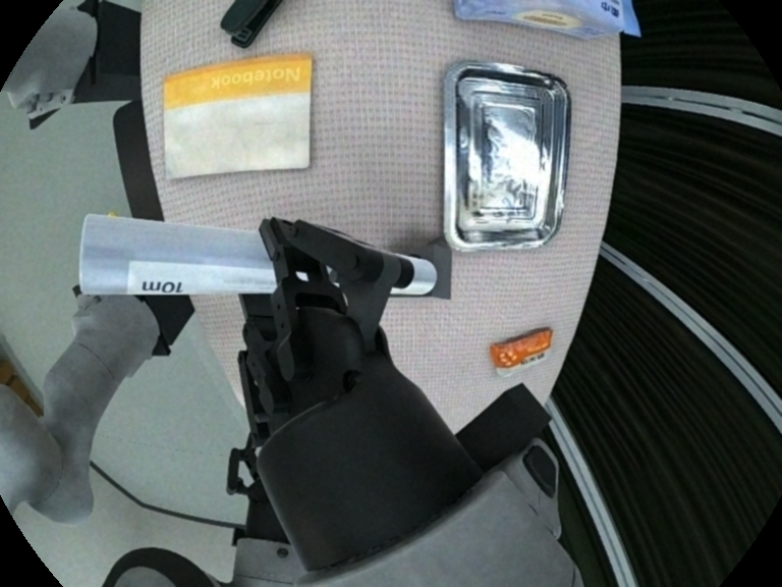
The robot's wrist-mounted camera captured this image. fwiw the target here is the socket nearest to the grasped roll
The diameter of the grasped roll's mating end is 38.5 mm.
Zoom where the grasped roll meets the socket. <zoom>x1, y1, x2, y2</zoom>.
<zoom>380, 230, 500, 350</zoom>
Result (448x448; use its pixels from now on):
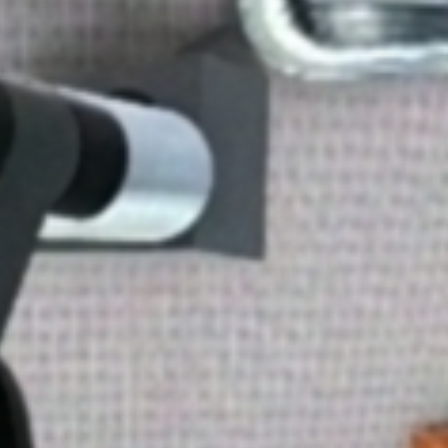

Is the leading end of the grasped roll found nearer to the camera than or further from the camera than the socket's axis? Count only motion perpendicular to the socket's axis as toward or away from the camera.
nearer

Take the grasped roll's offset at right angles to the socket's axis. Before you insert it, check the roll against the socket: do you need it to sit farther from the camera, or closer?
Farther

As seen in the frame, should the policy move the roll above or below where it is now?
Above

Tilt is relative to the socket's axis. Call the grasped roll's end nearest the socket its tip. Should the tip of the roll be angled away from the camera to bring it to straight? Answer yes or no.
no

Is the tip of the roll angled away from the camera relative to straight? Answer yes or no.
yes

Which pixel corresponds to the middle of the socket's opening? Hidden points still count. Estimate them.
(118, 150)

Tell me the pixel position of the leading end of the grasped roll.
(157, 174)

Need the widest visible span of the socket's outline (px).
126

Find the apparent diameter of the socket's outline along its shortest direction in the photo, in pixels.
94

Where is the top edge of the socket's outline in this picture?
(133, 89)

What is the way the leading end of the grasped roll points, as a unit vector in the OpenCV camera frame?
[0.59, 0.00, 0.81]

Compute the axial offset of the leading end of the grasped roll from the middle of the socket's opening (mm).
9

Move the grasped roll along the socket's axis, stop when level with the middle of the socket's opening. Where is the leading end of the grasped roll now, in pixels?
(175, 179)
